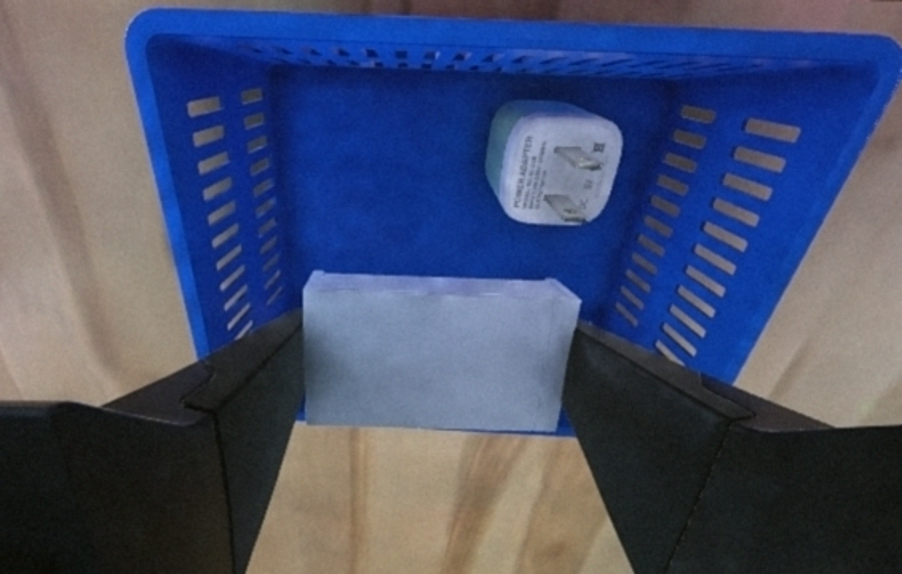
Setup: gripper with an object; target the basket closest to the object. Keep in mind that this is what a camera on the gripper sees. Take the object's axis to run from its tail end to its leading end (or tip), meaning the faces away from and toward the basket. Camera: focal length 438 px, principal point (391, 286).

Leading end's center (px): (430, 337)
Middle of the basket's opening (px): (474, 277)
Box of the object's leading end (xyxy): [312, 269, 555, 397]
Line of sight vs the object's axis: 25.7 deg
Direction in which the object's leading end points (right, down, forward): [-0.02, -0.32, 0.95]
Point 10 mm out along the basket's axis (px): (480, 297)
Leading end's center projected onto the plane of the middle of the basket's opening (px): (429, 320)
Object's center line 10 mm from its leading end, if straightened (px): (431, 362)
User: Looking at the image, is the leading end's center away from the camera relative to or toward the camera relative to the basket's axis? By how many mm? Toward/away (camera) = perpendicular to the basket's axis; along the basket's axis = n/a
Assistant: Away, 11.2 mm
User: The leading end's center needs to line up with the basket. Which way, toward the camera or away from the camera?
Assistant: Toward
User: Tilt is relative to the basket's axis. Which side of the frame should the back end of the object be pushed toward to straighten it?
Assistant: Left
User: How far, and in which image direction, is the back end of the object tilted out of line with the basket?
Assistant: 5.7° to the right
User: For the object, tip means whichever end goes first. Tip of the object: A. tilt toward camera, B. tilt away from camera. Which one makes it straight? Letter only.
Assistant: A
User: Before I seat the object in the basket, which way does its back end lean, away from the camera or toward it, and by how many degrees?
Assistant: Toward the camera, by 10.2 degrees.
